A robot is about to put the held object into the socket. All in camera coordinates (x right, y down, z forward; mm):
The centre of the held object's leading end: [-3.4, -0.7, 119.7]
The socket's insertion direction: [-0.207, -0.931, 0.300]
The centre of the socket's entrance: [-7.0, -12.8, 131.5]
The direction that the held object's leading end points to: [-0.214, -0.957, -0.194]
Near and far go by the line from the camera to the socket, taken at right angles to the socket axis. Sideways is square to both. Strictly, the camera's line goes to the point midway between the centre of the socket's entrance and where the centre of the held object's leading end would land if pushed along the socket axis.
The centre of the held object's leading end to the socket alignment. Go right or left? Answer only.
Left
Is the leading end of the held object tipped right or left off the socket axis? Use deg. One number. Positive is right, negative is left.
-1
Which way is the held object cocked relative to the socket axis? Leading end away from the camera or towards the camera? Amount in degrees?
Towards, 29°
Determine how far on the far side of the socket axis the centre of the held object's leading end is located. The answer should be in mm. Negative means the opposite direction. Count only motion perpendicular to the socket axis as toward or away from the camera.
-7.5
